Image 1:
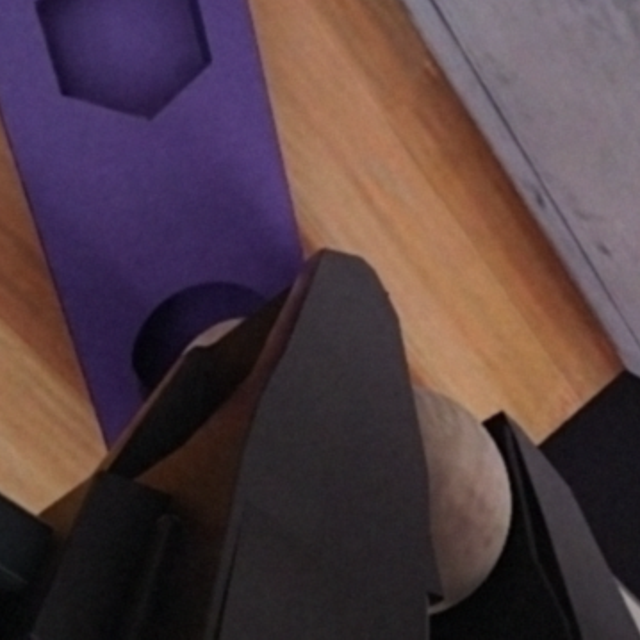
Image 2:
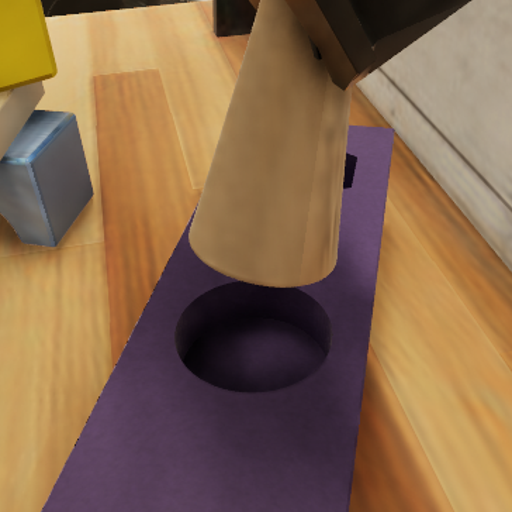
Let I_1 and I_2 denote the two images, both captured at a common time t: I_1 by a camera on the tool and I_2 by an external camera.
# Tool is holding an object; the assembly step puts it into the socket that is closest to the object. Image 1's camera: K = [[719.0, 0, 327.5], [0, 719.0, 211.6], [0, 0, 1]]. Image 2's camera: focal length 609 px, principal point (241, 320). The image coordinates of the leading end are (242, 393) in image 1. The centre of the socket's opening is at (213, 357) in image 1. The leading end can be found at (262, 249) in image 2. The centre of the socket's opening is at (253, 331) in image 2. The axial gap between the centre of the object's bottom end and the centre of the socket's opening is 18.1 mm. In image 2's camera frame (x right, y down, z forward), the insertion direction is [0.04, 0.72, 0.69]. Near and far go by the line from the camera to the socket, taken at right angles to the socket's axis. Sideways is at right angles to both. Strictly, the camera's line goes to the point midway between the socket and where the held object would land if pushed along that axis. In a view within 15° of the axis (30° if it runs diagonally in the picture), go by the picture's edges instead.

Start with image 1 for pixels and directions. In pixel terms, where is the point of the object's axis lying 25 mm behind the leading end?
(301, 431)
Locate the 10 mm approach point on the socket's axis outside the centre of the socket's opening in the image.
(223, 380)
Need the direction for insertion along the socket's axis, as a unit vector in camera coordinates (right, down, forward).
[-0.32, -0.20, 0.93]
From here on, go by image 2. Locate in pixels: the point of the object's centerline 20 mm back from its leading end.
(286, 125)
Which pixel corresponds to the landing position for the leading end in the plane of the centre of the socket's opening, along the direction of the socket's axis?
(263, 329)
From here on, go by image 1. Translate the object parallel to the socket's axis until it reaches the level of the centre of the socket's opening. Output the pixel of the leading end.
(221, 350)
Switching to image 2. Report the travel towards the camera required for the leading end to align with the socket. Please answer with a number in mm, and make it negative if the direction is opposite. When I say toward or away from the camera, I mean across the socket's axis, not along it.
0
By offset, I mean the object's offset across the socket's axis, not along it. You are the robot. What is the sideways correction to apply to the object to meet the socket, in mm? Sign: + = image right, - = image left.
-2 mm
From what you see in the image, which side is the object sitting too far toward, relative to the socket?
The right
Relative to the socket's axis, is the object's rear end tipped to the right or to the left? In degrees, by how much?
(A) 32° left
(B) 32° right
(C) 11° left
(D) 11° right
D
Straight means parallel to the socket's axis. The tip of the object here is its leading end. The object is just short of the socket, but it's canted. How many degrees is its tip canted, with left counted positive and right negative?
+11°
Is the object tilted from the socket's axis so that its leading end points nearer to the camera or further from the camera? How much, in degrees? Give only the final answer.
10° nearer
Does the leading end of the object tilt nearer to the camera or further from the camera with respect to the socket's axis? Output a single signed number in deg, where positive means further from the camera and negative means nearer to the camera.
-10
